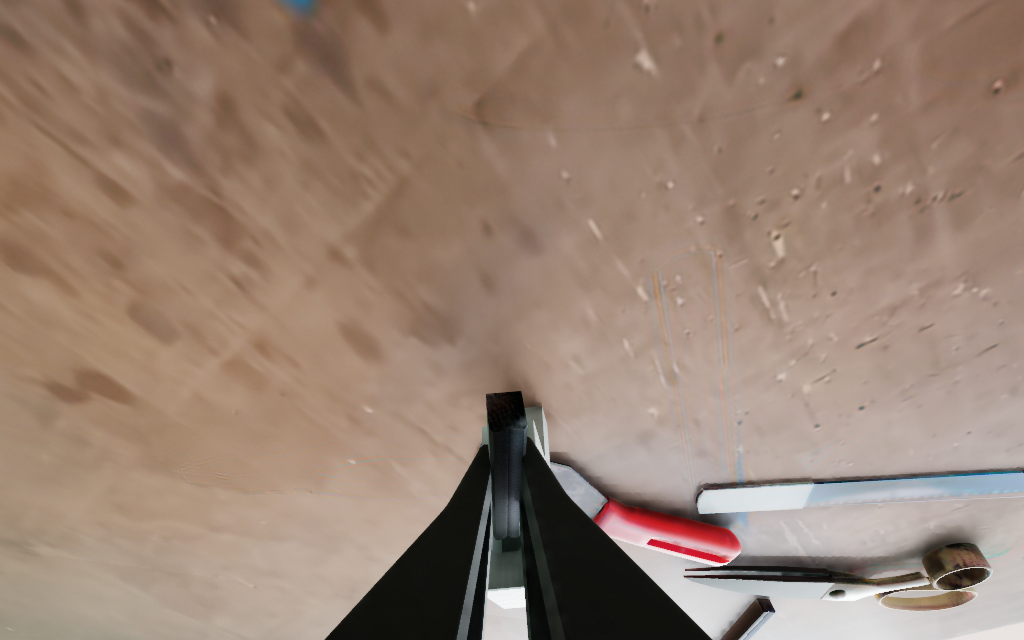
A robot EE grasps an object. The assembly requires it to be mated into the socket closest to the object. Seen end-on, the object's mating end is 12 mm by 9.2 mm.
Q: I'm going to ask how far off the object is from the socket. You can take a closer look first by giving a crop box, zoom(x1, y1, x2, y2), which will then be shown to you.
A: zoom(410, 410, 580, 580)
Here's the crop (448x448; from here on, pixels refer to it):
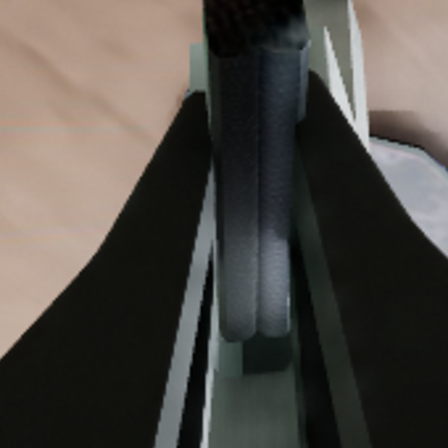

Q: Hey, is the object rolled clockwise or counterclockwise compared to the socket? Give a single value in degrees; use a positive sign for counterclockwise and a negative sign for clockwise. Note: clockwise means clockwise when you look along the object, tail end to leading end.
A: 5

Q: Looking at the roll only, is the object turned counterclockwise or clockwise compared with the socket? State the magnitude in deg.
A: 5° counterclockwise

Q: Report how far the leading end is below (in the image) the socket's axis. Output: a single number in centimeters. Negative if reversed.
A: -0.25

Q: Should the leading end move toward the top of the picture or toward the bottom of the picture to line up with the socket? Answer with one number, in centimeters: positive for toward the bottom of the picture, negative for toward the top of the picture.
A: 0.25

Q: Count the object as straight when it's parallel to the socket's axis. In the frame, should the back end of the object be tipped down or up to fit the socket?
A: down

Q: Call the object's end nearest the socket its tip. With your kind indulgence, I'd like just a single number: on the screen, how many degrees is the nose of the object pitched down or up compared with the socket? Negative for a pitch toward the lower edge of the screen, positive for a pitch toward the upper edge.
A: -7°

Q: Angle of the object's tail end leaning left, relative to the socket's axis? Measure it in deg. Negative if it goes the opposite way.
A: -12

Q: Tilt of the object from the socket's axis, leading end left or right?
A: left
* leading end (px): [252, 290]
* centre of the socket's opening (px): [251, 316]
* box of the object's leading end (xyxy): [212, 240, 293, 344]
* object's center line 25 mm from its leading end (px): [253, 190]
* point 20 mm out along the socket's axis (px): [216, 266]
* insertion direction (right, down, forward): [0.19, 0.69, 0.70]
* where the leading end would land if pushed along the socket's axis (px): [254, 294]
